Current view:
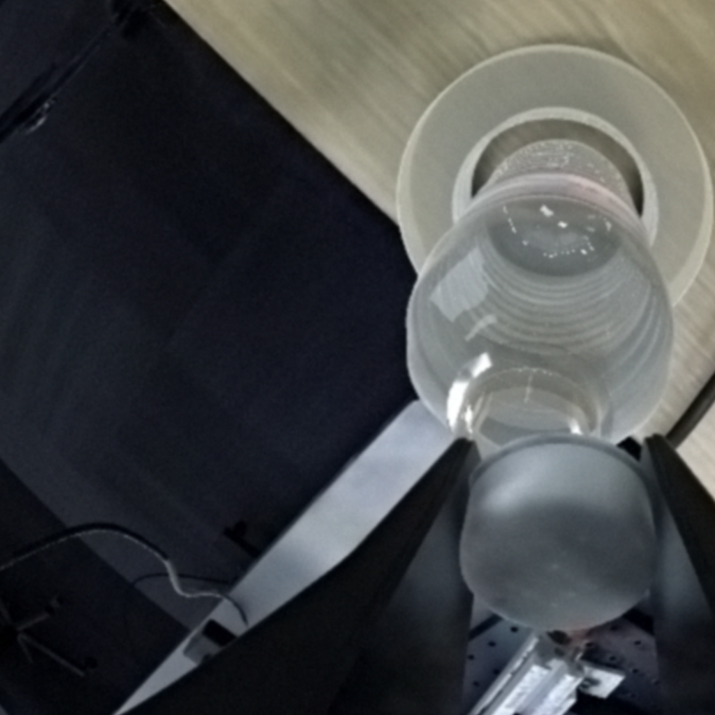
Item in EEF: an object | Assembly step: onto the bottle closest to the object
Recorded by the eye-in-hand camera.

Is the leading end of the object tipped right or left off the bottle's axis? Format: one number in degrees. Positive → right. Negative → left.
0
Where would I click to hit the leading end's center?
(560,513)
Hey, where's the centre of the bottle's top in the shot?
(525,454)
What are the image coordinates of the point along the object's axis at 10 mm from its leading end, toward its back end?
(558,559)
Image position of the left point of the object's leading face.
(461,504)
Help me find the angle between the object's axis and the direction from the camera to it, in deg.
39 degrees
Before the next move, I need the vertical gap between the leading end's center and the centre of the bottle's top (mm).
14.8 mm
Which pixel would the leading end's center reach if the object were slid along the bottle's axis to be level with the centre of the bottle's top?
(562,456)
